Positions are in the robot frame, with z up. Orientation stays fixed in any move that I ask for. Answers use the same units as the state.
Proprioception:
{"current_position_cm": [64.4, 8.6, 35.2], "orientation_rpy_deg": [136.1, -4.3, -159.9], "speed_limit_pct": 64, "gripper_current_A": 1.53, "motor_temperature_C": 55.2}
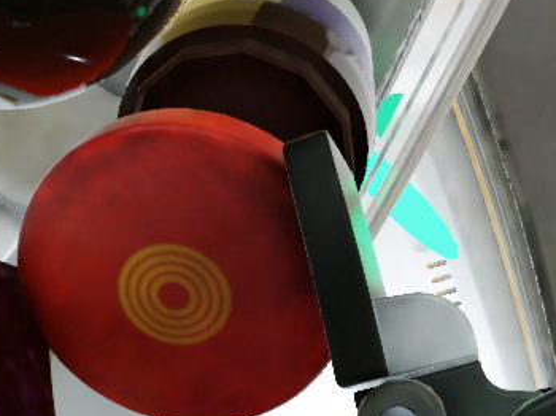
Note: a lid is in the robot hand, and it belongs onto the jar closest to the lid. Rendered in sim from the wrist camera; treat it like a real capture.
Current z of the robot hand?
35.2 cm
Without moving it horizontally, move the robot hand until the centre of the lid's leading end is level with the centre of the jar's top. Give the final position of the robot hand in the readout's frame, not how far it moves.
[64.4, 8.6, 31.5]
